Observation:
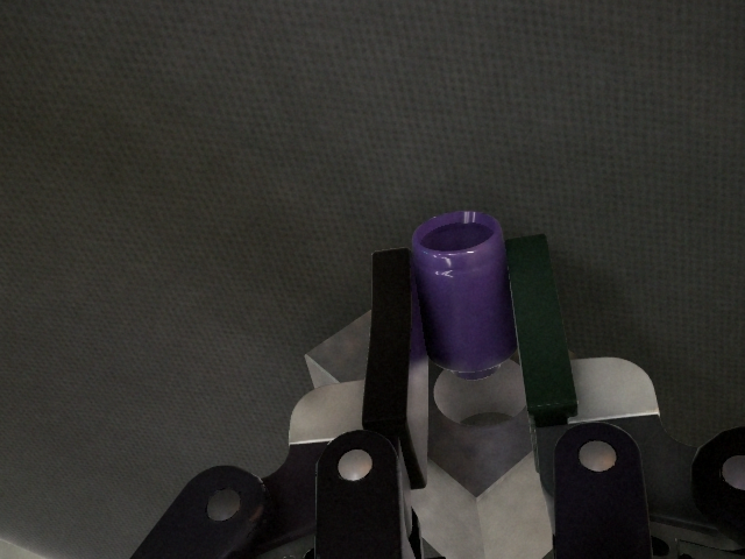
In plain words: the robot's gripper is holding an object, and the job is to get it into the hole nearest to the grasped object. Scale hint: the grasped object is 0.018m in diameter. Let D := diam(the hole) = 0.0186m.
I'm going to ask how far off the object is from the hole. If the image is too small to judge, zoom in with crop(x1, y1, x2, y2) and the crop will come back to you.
crop(330, 210, 610, 490)
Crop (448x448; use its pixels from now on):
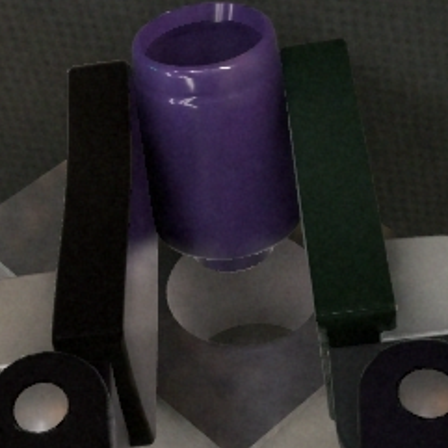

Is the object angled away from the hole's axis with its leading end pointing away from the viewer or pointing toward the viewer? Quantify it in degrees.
toward, 9°

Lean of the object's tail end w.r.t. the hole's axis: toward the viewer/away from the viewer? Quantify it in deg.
away, 9°

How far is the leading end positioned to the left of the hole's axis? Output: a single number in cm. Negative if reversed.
0.06

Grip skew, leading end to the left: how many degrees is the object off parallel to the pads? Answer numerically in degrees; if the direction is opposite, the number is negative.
0

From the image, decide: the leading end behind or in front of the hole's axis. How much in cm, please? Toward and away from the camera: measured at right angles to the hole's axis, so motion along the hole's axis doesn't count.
behind, 0.28 cm

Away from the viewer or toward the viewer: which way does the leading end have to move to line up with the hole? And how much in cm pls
toward, 0.28 cm
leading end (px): (233, 249)
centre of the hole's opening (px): (243, 286)
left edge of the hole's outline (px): (166, 295)
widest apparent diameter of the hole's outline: 156 px
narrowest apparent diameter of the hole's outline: 116 px
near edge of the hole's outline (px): (251, 346)
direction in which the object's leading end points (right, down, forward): [0.18, 0.84, 0.51]
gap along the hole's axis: 0.37 cm
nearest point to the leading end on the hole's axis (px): (240, 265)
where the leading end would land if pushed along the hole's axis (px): (236, 269)
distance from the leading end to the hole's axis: 0.29 cm
